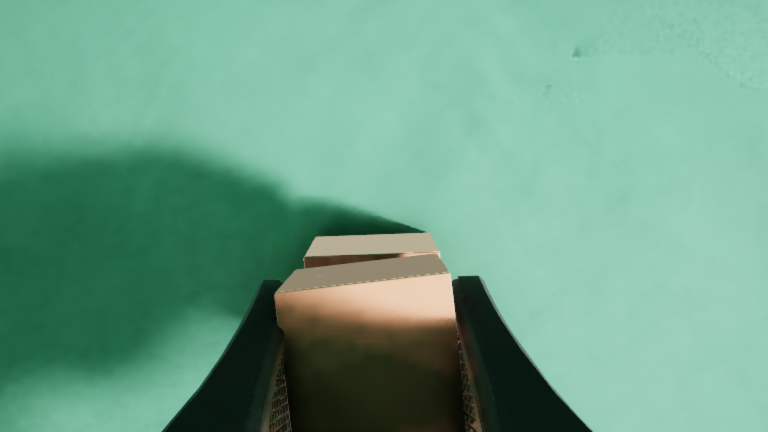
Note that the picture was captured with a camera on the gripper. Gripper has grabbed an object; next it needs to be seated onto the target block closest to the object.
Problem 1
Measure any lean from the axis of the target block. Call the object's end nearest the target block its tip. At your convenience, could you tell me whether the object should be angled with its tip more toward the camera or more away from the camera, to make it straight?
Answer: Toward

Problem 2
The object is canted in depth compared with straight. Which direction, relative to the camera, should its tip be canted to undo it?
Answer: Toward the camera

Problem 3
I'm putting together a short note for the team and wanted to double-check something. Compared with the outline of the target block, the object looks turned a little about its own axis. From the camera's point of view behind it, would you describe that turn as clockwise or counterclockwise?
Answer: Counterclockwise

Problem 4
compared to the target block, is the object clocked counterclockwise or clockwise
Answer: counterclockwise

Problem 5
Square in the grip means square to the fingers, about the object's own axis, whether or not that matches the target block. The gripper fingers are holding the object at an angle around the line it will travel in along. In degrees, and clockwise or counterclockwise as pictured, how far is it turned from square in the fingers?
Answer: 5 degrees, counterclockwise
